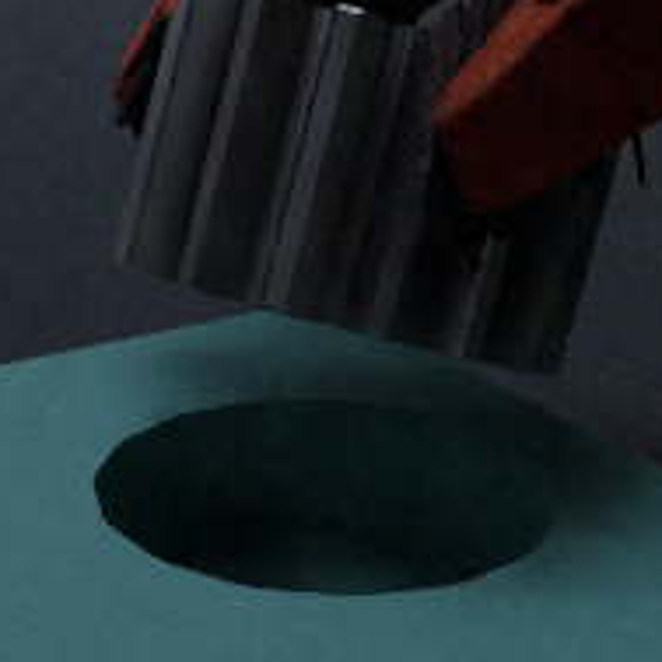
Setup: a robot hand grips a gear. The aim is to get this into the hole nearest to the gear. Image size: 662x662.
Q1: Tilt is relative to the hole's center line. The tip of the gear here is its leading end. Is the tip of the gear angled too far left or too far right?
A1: Too far left

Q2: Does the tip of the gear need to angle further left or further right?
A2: Further right

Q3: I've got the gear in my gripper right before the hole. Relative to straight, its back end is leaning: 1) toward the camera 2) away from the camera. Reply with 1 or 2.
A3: 2

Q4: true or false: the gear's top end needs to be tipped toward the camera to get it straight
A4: true

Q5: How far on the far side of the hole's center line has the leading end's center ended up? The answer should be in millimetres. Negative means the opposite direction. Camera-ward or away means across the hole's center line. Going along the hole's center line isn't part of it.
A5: 6.2

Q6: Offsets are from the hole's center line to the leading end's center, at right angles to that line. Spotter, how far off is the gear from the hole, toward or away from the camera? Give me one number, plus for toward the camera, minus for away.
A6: -6.2 mm
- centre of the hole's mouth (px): (326, 487)
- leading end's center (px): (334, 319)
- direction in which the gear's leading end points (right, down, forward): [-0.25, 0.96, 0.13]
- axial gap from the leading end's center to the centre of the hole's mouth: 14.2 mm
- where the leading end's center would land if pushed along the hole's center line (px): (327, 460)
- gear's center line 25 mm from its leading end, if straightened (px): (347, 49)
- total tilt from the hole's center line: 21°
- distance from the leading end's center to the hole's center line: 6.2 mm
